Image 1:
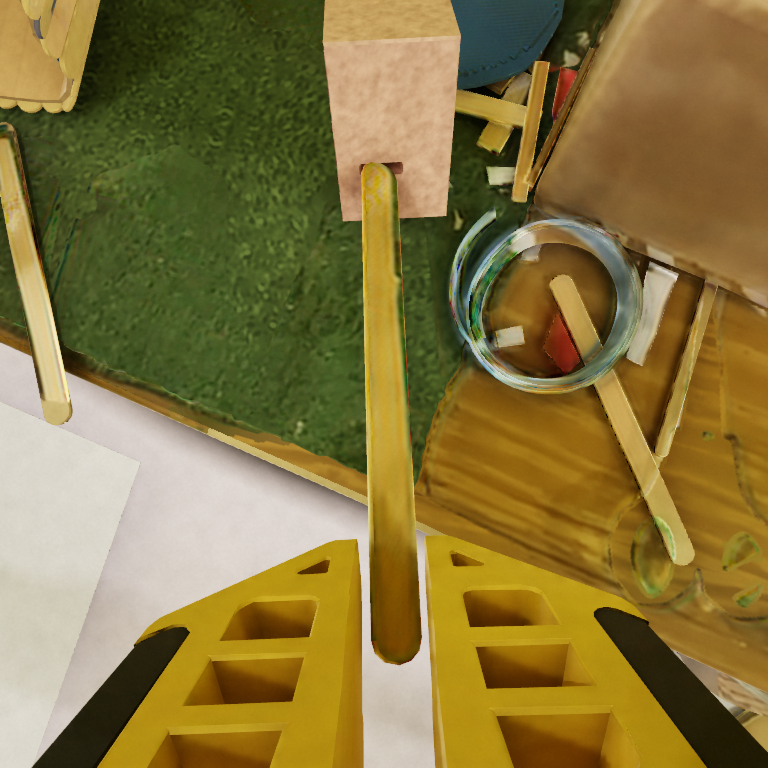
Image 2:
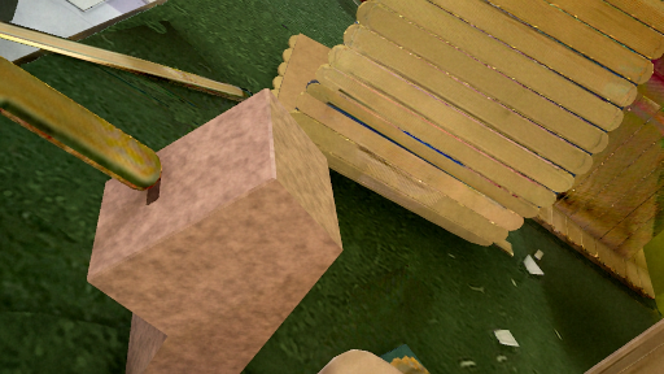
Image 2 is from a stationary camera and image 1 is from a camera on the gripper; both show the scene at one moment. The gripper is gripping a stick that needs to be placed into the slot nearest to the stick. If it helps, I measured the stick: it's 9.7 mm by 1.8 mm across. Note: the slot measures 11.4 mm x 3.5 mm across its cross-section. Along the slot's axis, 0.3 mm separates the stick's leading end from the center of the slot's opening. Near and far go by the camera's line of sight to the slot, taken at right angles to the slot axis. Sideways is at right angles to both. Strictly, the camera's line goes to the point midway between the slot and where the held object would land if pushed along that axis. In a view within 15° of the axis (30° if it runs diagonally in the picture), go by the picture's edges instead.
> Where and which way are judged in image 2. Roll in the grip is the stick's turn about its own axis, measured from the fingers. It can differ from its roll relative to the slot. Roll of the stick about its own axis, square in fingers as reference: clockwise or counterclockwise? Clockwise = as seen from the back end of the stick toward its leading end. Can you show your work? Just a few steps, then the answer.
Across its leading end, its midline runs from (153, 192) to (164, 165)
Square in the fingers, that would run from (157, 189) to (160, 168)
So it's rolled about 28° clockwise
Answer: clockwise

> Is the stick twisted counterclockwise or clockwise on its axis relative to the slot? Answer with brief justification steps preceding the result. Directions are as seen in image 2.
Across its leading end, its midline runs from (153, 192) to (164, 165)
Matched to the slot, that would run from (157, 189) to (160, 168)
So it's rolled about 27° clockwise
Answer: clockwise

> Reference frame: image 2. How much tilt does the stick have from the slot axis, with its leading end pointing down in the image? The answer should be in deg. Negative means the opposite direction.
-10

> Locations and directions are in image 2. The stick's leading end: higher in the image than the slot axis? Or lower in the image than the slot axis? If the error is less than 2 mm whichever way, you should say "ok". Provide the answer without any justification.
ok

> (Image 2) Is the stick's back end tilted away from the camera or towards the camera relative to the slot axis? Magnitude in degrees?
8 degrees away

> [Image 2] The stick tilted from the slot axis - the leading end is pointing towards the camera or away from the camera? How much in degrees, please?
8 degrees towards

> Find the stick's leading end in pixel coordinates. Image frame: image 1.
(379, 164)

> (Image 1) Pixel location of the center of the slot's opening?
(381, 169)

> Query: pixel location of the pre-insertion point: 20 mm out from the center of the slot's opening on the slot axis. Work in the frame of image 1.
(384, 217)

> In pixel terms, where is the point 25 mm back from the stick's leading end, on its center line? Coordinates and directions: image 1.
(382, 245)

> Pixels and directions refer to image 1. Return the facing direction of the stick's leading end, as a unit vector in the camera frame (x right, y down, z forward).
[-0.03, -0.93, 0.38]

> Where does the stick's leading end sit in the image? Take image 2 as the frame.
(158, 178)

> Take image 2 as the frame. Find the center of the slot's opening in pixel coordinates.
(154, 184)

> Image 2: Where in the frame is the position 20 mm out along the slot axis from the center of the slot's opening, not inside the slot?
(85, 123)

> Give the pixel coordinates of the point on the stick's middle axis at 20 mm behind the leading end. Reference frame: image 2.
(75, 128)

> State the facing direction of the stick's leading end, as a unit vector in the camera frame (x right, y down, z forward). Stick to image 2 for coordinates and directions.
[0.69, 0.49, 0.54]

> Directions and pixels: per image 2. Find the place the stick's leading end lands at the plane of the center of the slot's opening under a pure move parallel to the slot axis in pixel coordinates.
(160, 179)

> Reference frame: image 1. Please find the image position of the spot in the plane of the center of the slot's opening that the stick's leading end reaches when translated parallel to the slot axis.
(379, 163)

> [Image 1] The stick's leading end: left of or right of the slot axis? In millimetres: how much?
0.5 mm left
